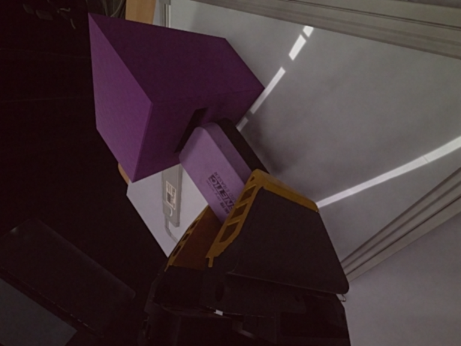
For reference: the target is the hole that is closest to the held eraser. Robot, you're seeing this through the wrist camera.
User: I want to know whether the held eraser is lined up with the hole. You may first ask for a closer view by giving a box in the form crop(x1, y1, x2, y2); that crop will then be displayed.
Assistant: crop(120, 60, 280, 220)
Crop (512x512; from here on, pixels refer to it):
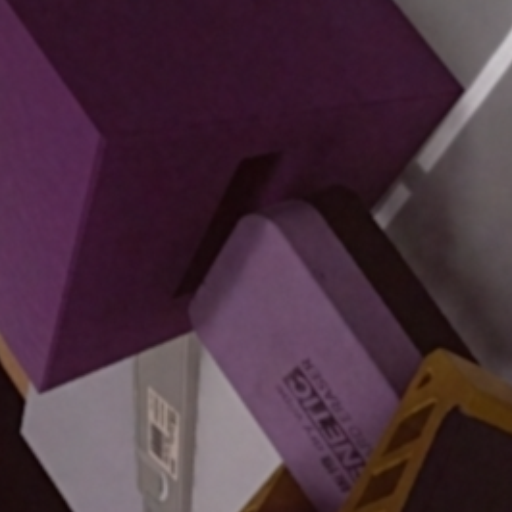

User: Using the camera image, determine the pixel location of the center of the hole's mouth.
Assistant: [249, 225]

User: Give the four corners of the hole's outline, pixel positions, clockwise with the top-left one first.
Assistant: [242, 157], [338, 139], [254, 270], [171, 299]

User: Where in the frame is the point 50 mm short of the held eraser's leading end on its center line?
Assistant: [371, 409]

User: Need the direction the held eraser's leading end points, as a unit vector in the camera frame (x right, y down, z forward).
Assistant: [-0.58, -0.81, 0.06]

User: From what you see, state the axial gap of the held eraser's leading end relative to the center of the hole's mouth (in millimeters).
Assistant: 3 mm

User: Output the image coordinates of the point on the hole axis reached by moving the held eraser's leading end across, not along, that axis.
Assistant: [256, 236]

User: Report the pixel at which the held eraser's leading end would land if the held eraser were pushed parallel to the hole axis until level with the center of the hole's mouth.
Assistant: [245, 232]

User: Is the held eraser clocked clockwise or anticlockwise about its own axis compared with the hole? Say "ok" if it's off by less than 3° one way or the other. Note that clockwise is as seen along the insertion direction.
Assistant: ok

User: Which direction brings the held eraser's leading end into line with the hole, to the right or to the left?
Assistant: right

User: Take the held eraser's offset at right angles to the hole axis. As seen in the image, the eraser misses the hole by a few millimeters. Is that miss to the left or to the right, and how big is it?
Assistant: To the left, 2 mm

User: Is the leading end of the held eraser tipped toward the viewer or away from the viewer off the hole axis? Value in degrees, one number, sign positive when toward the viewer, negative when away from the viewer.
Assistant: 3

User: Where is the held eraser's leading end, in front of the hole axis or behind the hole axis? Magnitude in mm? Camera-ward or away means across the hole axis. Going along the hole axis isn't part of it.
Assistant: behind, 3 mm

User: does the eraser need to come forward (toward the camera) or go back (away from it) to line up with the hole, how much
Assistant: forward, 3 mm
